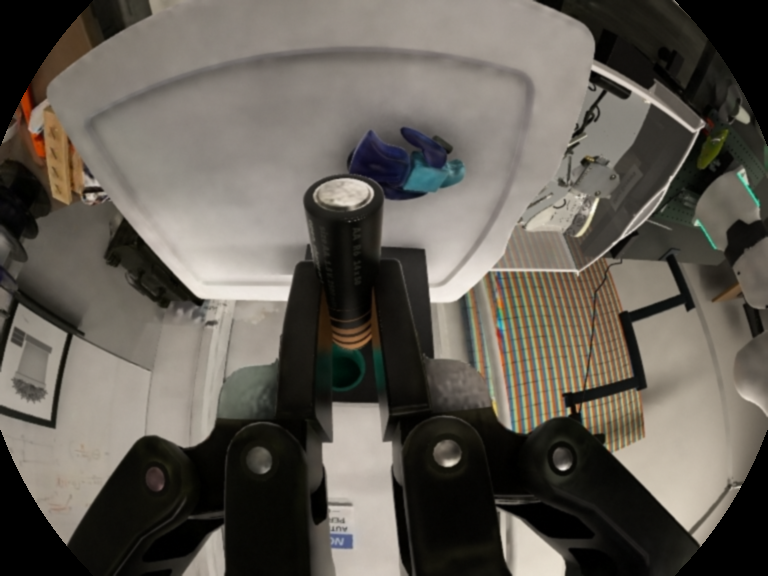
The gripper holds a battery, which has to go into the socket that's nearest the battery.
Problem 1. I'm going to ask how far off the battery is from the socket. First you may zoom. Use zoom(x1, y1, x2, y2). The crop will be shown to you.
zoom(250, 200, 490, 440)
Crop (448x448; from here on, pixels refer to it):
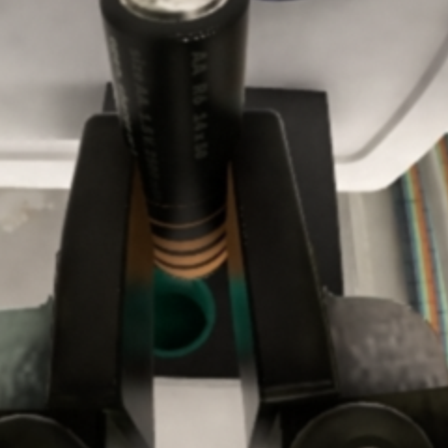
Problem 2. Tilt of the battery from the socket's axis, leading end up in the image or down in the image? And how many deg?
8° down
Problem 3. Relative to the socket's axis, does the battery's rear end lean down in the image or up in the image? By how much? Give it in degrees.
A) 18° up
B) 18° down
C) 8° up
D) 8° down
C
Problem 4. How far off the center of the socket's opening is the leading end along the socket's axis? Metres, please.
Unclear when looking along the axis: probably 0.0210 to 0.0330 m. A side view would settle it.
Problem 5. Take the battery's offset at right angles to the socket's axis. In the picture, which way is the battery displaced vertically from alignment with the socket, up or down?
Up
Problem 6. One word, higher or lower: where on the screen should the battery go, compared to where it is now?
lower
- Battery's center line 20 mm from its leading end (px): (185, 177)
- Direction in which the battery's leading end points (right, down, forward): [-0.06, 0.59, 0.81]
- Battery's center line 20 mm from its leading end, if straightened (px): (189, 196)
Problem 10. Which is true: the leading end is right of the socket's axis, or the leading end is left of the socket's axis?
Right
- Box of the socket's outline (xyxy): [127, 271, 208, 350]
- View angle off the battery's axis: 27°
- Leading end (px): (190, 245)
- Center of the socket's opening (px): (167, 310)
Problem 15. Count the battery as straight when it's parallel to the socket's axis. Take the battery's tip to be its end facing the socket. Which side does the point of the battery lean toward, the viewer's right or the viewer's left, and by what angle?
The viewer's right, 2°
